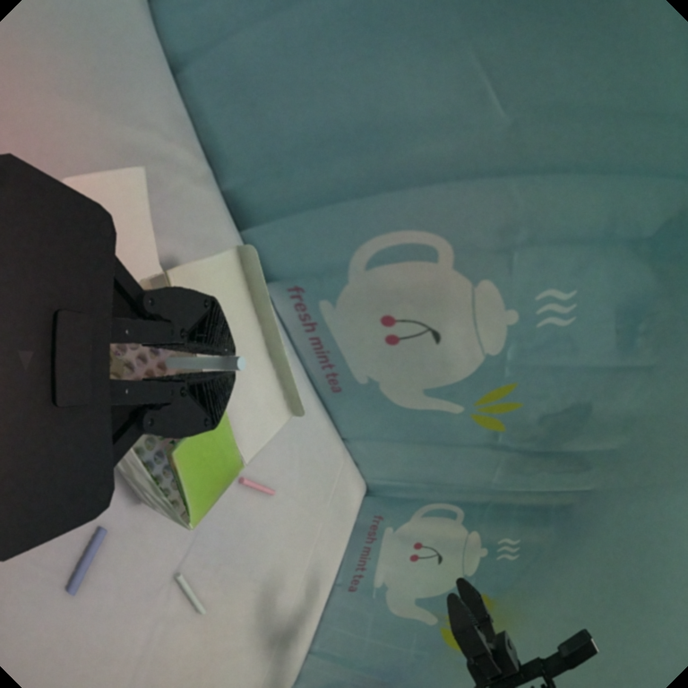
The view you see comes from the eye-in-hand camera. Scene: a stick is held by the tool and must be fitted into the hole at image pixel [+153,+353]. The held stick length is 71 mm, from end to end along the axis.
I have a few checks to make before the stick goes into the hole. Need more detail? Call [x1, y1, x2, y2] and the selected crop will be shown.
[110, 320, 210, 420]
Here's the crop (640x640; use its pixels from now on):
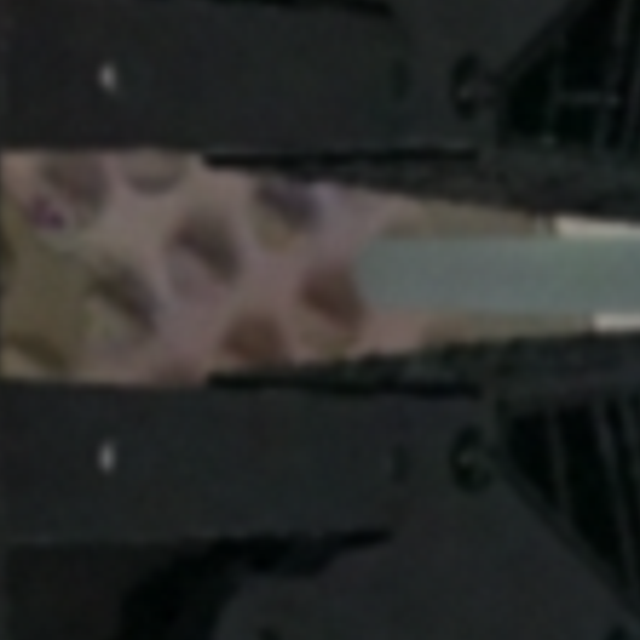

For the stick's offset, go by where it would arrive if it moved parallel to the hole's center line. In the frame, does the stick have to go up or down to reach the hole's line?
It has to go up in the frame.

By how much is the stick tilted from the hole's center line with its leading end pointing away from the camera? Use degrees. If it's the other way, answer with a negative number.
-5.3

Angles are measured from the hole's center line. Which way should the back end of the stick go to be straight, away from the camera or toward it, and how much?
Toward the camera, 5.3 degrees.

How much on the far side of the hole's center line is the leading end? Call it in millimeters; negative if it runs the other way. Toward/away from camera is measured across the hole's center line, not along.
12

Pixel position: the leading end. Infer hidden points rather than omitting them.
[377, 272]

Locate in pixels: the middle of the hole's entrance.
[281, 216]

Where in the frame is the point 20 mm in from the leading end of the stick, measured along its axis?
[490, 274]

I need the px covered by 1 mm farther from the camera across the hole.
7.3

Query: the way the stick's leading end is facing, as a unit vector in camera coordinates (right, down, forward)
[-0.94, 0.03, 0.34]

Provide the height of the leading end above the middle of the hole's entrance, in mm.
2

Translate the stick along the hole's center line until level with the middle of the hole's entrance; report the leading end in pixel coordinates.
[366, 272]

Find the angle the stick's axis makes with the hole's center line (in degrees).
5.3
